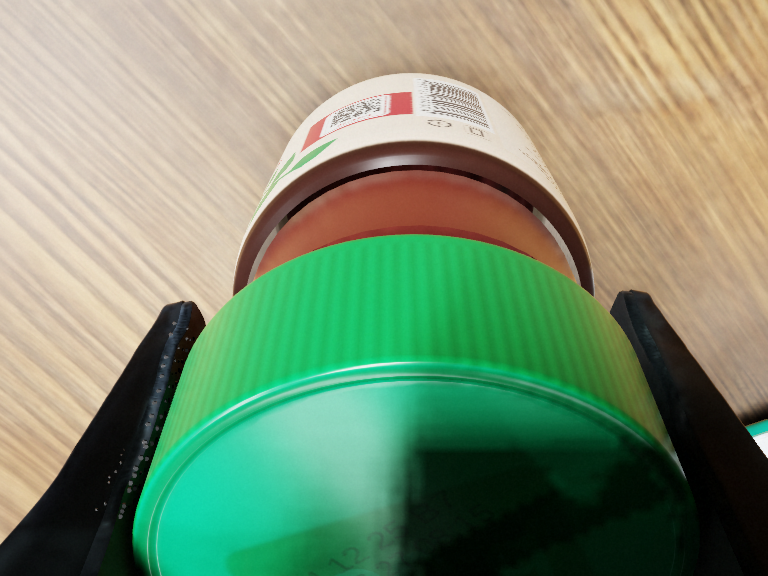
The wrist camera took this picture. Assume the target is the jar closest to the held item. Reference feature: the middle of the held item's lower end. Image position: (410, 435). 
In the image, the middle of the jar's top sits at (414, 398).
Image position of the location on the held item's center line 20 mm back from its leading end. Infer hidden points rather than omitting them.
(413, 550)
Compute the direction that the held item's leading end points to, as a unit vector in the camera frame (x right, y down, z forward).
[0.01, -0.55, 0.84]
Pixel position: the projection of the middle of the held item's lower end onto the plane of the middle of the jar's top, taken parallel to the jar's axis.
(409, 402)
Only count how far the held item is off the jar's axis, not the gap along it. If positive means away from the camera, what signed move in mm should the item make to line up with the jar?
-1 mm
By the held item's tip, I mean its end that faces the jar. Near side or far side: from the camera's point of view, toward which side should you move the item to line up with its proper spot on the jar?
Near side
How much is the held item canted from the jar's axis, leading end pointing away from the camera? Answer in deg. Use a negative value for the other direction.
-4
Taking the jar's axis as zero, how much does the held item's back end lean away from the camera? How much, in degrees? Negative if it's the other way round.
+4
